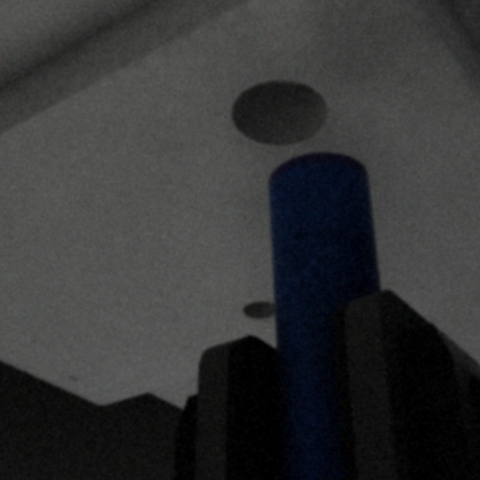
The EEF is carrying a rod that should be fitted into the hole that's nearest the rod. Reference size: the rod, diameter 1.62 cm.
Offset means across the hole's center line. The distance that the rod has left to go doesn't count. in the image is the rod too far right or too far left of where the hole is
too far right
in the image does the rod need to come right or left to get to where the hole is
left
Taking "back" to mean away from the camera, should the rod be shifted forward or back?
back
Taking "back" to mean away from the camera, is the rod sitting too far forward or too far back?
too far forward
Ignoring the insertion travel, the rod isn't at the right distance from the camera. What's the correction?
Move it farther from the camera.
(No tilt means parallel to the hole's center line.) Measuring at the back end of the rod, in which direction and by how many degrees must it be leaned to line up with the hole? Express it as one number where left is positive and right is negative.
+2°
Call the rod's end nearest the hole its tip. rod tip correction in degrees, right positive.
2
